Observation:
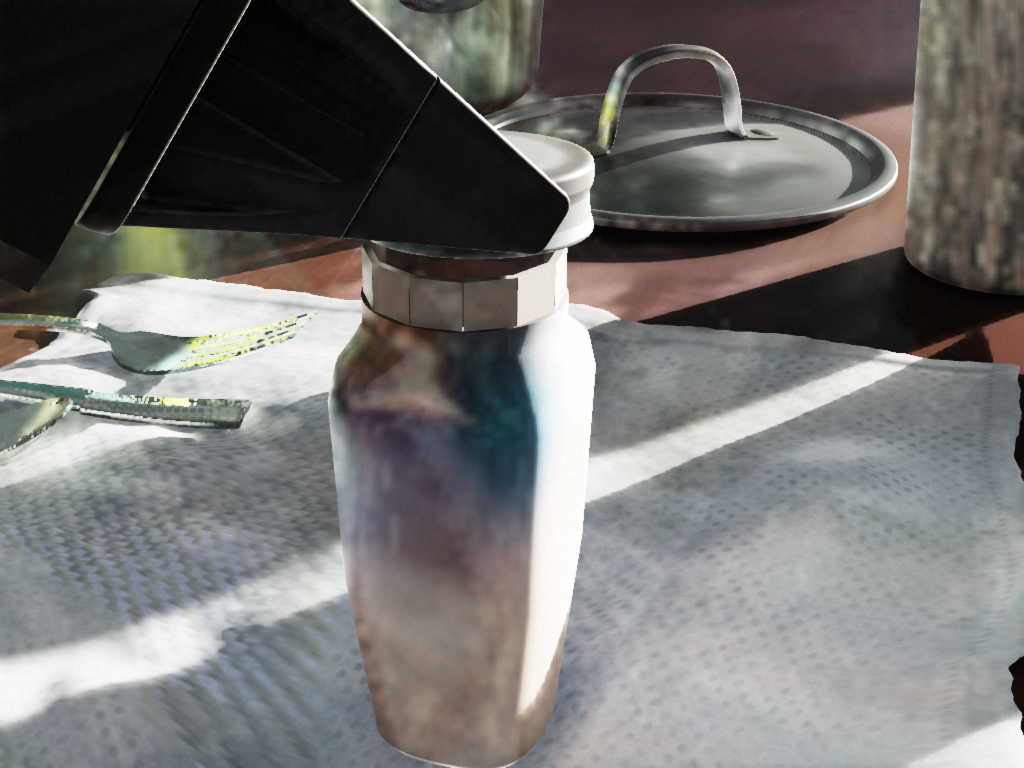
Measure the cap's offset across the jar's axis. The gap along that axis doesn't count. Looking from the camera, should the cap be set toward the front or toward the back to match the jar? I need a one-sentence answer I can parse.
It should be set toward the front.
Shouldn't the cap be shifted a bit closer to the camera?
Yes
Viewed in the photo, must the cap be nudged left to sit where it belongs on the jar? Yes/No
Yes
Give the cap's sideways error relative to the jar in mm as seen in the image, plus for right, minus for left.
+1.9 mm
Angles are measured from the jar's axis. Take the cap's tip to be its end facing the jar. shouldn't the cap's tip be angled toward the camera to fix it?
no
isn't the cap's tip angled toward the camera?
yes
